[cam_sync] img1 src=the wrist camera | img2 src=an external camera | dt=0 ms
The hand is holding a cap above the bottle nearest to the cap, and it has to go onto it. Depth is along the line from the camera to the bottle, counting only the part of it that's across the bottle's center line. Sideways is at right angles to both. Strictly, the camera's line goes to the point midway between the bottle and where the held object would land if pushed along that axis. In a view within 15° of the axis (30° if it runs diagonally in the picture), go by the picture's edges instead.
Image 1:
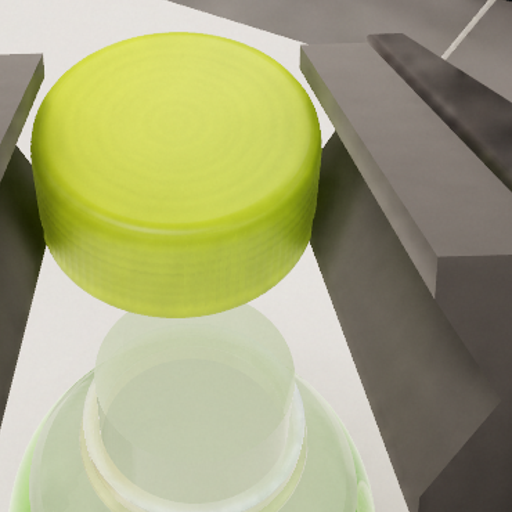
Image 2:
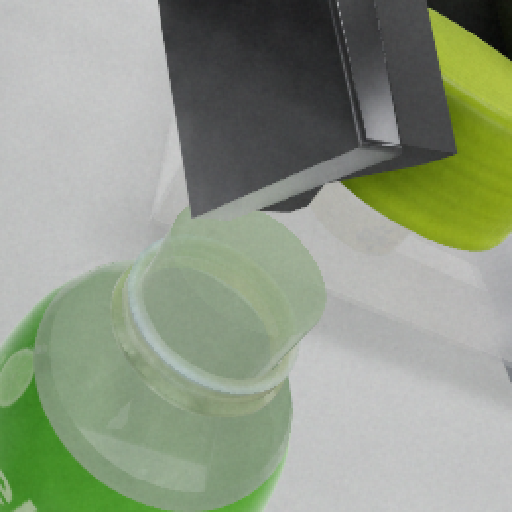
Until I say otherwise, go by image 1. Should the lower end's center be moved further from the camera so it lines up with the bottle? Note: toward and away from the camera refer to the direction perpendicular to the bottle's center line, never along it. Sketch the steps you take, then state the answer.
Image 1: lower end at (176, 204), bottle at (194, 371)
Image 2: lower end at (392, 151), bottle at (251, 261)
Let g be the gap along the axis, d the offset away from image 1's camera, and s the offset to the right in image 1
s ≈ -2.2 mm
In image 1 it looks 18.4 mm out along the axis: 0.52 g + 0.85 d + 0.01 s = 18.4
In image 2 it looks 19.9 mm out along the axis: 0.79 g - 0.4 d - 0.47 s = 19.9
Solving: g = 26.6 mm, d = 5.4 mm
Answer: No

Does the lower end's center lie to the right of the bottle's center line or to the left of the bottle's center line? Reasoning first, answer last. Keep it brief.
Lower end at (176, 204), bottle at (194, 371)
Gap along the axis ≈ 26.7 mm
Pushed straight on, it lands at (177, 336)
Its miss has a component of 17.3 px to the left
Scale that way ≈ 7.73 px/mm
Offset = 17.3 / 7.73 = 2.2 mm
Answer: Left

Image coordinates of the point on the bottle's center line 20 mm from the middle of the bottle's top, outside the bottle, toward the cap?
(196, 278)

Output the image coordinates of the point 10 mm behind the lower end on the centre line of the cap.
(175, 142)

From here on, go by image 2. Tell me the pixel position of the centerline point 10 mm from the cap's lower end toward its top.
(451, 80)

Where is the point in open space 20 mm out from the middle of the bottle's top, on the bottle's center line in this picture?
(326, 161)

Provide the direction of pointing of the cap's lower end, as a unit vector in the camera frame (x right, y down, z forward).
[-0.44, 0.69, 0.58]

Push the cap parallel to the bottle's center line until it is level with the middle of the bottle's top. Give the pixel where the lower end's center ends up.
(277, 290)

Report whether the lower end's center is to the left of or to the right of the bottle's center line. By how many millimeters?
Right, 5.5 mm

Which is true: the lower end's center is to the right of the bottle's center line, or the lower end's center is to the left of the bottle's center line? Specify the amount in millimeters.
Right, 5.5 mm
